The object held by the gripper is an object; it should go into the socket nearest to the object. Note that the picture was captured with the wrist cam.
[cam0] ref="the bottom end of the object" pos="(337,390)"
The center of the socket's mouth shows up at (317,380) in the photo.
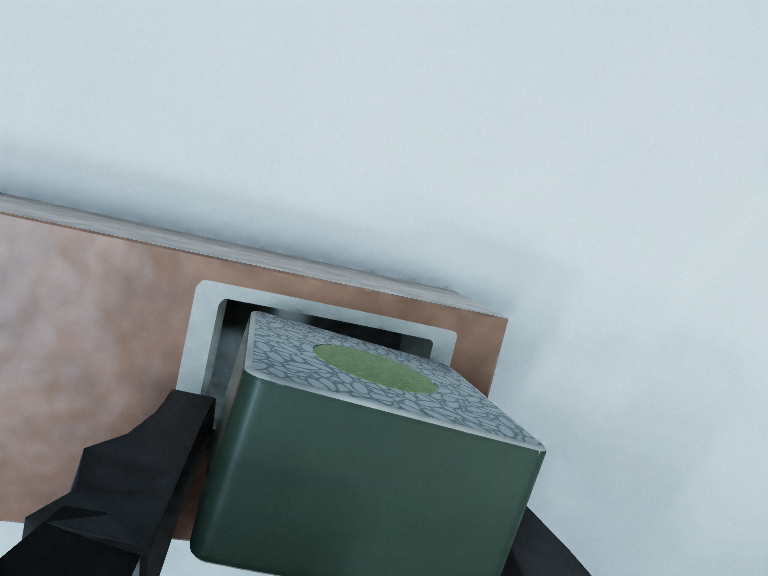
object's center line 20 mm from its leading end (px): (351,438)
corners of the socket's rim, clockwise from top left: (220,297), (434,339), (405,456), (194,424)
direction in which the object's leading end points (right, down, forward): [-0.18, -0.16, 0.97]
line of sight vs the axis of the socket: 18°
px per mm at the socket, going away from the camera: 5.4
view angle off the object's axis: 20°
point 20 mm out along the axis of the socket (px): (326,424)
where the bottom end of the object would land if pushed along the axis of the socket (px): (336,387)
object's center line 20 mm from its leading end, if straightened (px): (350,436)
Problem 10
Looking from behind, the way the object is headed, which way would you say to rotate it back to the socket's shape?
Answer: Counterclockwise.
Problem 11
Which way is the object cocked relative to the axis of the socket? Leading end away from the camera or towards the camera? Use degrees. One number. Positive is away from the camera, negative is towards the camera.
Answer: -1
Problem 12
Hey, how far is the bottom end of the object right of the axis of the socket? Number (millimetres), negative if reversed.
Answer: 3
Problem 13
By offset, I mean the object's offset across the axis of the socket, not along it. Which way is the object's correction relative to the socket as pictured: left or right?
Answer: Left
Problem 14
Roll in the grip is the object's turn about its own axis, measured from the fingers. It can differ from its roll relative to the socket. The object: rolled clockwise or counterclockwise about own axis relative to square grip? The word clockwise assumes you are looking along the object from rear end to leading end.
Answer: clockwise
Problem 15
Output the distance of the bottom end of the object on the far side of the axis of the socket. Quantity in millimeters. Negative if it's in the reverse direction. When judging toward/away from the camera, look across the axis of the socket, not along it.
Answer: 2
